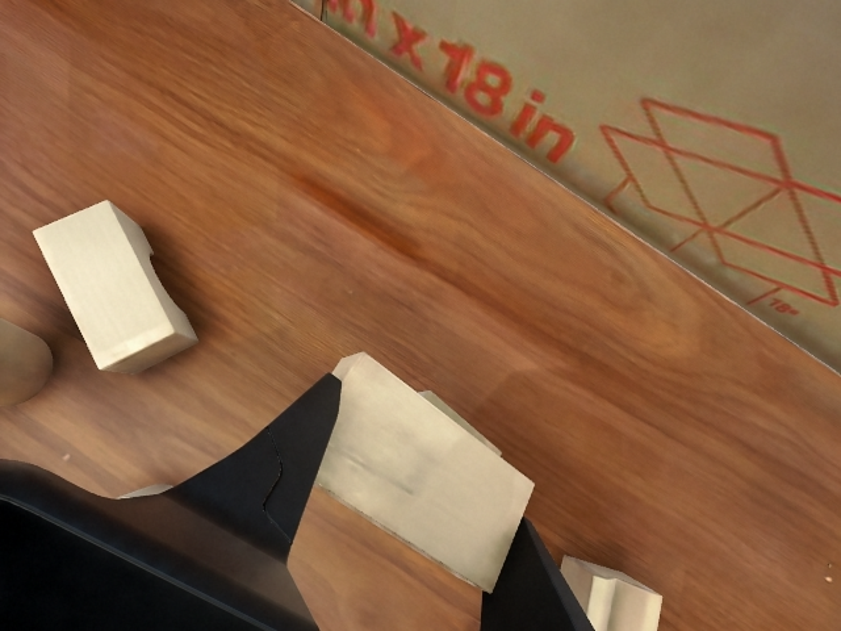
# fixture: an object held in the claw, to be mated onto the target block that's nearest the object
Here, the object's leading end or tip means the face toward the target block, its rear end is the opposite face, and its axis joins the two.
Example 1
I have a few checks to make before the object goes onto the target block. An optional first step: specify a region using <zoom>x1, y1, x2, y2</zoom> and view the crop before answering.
<zoom>170, 181, 620, 631</zoom>
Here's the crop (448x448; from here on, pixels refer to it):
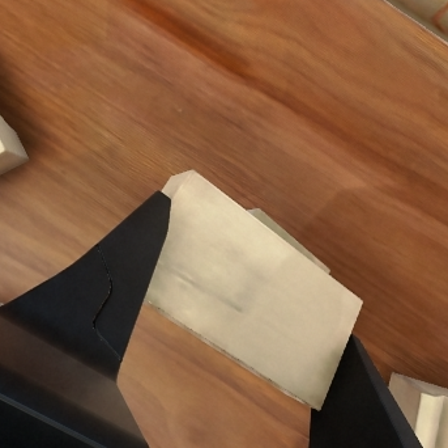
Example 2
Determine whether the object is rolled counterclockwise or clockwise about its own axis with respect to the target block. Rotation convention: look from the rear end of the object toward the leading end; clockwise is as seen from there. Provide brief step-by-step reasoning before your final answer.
Across its leading end, its midline runs from [202, 341] to [256, 239]
Matched to the target block, that would run from [197, 337] to [260, 242]
So it's rolled about 6° counterclockwise
So: Counterclockwise
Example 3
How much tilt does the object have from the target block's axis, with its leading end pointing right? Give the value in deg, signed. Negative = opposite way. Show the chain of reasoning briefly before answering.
Leading end at [230, 287]
10 mm back along its center line: [249, 291]
If it were straight, that would be at [234, 293]
The difference has a component of 15.5 px right
At about 4.08 px/mm, that's 15.5 / 4.08 = 3.8 mm
Its rear end leans asin(3.8 / 10) = 22° that way, so its leading end points left
So: -22
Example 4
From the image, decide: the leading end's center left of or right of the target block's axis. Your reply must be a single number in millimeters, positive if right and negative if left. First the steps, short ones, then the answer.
Leading end at [230, 287], target block at [264, 277]
Gap along the axis ≈ 15.5 mm
Pushed straight on, it lands at [226, 280]
Its miss has a component of 38.0 px left
Scale that way ≈ 3.34 px/mm
Offset = 38.0 / 3.34 = 11.4 mm
So: -11.4
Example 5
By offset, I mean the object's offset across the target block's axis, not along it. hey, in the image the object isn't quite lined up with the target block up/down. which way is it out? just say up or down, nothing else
down
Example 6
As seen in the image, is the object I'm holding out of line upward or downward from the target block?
downward
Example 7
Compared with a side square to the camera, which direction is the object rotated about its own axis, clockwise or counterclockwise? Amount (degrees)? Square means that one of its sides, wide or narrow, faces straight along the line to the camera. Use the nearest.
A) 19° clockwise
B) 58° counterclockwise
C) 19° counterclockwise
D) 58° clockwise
A
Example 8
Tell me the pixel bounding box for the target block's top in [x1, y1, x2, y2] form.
[192, 205, 332, 353]
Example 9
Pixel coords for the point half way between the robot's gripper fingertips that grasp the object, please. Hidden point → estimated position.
[246, 278]
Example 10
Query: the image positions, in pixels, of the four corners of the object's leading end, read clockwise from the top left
[171, 175], [330, 295], [287, 395], [102, 277]
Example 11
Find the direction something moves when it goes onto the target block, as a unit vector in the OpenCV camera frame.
[-0.13, 0.19, 0.97]
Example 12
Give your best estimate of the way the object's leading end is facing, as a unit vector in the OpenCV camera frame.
[-0.49, 0.18, 0.85]
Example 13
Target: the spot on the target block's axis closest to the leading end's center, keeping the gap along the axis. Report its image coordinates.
[273, 284]
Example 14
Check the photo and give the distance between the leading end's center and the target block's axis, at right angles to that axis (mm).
11.4
